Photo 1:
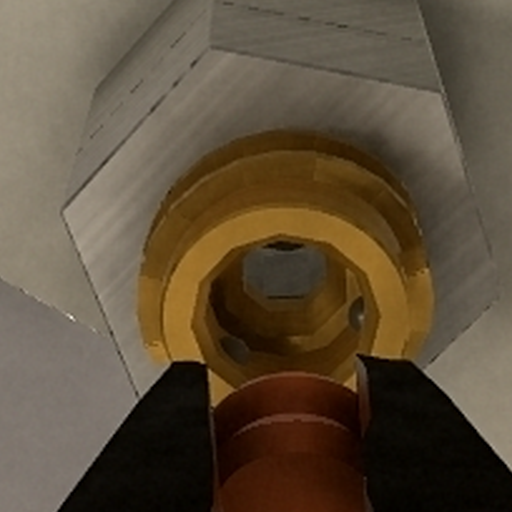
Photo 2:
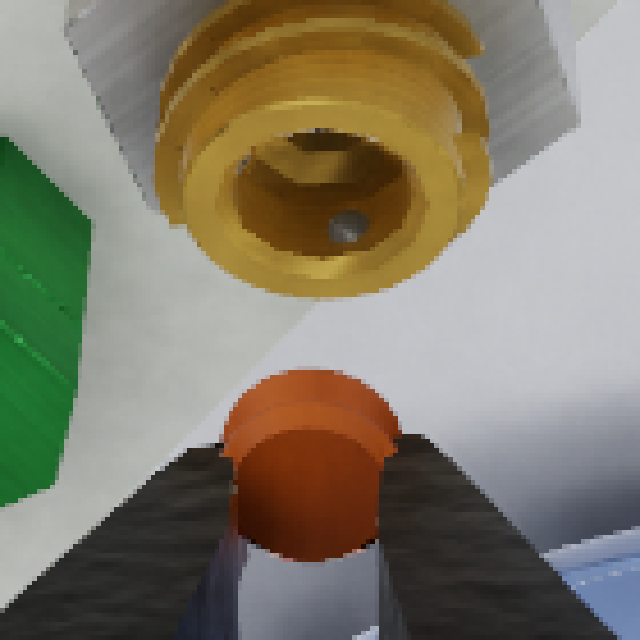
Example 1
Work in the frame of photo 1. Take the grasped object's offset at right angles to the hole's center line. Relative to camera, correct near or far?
Far

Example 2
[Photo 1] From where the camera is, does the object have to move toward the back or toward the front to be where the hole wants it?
back

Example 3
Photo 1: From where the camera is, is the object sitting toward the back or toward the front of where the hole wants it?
front

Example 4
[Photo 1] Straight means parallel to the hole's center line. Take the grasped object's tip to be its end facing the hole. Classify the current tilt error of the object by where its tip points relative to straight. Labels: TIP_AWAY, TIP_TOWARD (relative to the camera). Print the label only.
TIP_TOWARD
